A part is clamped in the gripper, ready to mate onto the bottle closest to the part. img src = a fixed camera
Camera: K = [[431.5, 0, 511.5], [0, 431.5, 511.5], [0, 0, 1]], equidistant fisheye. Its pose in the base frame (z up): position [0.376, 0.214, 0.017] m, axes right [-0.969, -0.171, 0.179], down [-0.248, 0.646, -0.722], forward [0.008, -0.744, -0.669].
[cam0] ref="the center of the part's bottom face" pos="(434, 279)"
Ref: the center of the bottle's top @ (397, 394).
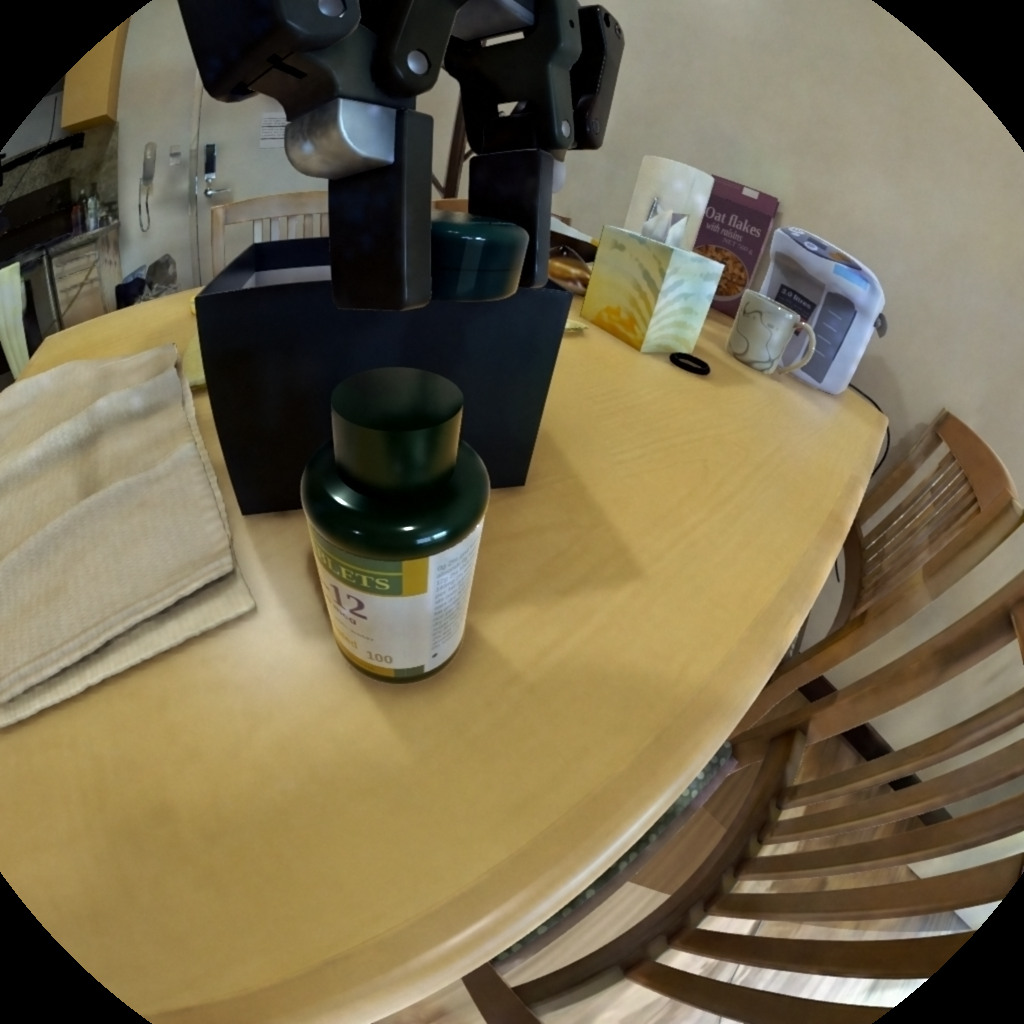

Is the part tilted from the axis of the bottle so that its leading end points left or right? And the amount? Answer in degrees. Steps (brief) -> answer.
Leading end at (434, 279)
10 mm back along its center line: (439, 239)
If it were straight, that would be at (439, 238)
The difference has a component of 0.4 px right
At about 4.37 px/mm, that's 0.4 / 4.37 = 0.1 mm
Its tail end leans asin(0.1 / 10) = 1° that way, so its leading end points left
Answer: Left, 1°
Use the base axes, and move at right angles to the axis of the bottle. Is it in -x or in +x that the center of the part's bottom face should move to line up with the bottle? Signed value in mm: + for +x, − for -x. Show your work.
Move right ≈ -6.3 mm, along [-0.94, -0.34, 0.00]
Move away from the camera ≈ -15.5 mm, along [0.34, -0.94, 0.00]
x: -6.3 × -0.94 + -15.5 × 0.34 = 0.7 mm
Answer: 0.7
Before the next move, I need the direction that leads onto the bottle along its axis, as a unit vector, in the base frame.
[0.00, 0.00, -1.00]
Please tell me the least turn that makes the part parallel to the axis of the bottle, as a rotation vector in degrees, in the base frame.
[0, 1, 0]
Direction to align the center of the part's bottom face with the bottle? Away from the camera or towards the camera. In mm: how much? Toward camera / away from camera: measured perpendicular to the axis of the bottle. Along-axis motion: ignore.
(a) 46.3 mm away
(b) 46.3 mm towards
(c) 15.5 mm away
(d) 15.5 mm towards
d
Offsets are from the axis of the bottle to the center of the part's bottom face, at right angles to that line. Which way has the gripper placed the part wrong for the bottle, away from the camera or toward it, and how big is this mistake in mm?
Away from the camera, 15.5 mm.
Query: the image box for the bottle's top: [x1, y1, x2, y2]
[331, 367, 463, 431]
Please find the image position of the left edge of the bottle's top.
(331, 393)
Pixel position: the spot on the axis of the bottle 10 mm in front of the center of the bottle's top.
(399, 355)
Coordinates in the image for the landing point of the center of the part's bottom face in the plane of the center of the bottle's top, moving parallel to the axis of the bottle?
(425, 368)
